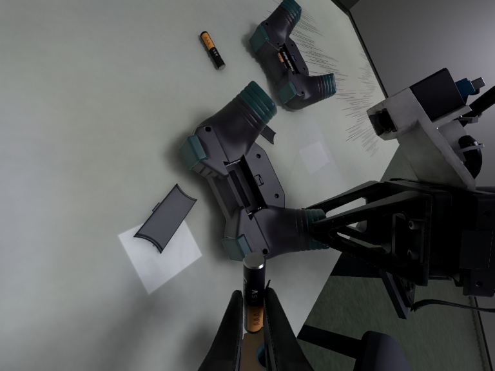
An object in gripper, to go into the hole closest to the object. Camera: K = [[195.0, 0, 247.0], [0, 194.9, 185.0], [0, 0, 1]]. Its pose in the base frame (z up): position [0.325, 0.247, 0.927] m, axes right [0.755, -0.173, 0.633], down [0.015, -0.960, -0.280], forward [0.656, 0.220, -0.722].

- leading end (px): (253, 325)
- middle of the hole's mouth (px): (267, 355)
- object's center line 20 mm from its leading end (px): (253, 298)
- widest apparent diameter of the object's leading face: 20 px
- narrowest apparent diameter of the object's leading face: 19 px
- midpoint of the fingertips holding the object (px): (253, 297)
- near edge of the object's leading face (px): (252, 335)
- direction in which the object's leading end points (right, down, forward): [0.00, 0.93, 0.38]
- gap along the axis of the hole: 19.5 mm
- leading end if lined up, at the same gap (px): (268, 333)
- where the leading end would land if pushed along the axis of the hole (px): (252, 347)
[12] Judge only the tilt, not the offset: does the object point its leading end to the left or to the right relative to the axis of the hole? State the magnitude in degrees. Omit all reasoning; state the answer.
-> 0°
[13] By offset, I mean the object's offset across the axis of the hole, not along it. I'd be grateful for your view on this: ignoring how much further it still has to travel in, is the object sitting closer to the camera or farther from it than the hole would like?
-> farther
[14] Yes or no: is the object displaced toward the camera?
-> No
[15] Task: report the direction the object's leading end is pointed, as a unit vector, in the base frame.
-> [0.26, -0.81, -0.53]
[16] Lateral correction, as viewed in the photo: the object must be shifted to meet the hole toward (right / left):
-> Right
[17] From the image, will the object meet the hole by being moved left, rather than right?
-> No
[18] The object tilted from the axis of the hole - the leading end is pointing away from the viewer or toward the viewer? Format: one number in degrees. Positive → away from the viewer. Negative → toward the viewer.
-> -2
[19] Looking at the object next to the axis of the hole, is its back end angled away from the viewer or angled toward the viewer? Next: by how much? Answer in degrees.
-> 2° away
